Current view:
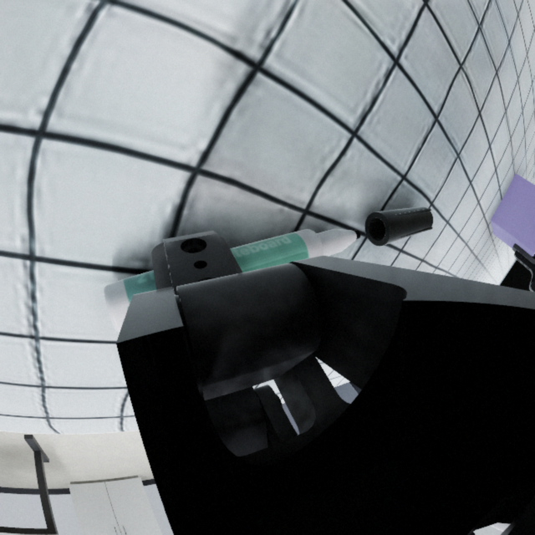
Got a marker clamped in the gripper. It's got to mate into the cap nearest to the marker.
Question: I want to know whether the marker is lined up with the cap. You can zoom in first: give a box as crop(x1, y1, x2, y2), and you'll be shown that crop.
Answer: crop(310, 190, 410, 290)
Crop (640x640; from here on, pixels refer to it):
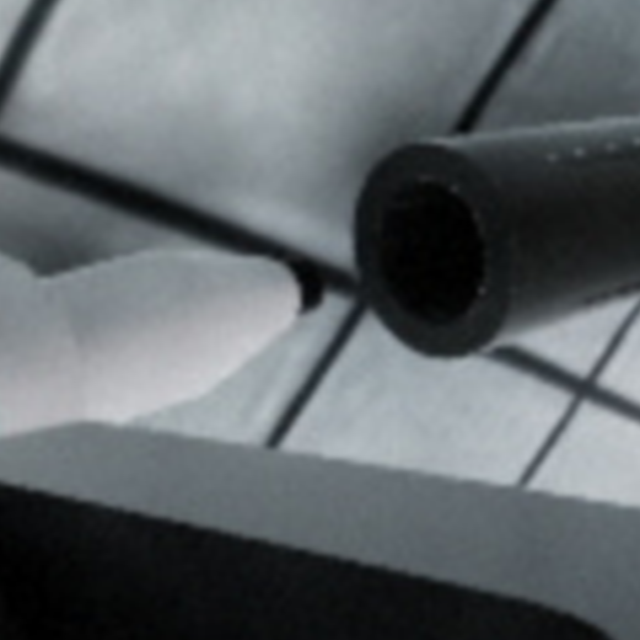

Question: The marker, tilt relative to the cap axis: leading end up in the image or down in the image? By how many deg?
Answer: Up, 2°
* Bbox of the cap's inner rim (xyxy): [377, 182, 484, 322]
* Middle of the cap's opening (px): (429, 252)
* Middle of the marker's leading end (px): (304, 284)
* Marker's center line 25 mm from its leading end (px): (34, 364)

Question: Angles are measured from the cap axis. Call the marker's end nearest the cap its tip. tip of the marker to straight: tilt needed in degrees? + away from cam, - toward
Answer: -3°

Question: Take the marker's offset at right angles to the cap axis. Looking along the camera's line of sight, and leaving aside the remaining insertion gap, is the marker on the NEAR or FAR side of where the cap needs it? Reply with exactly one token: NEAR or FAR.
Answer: FAR

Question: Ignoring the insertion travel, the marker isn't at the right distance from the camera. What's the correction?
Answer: Bring it closer to the camera.
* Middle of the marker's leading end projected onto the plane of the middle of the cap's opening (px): (391, 264)
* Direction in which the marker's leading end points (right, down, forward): [0.85, -0.27, 0.45]
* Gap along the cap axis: 0.9 cm
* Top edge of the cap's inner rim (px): (412, 182)
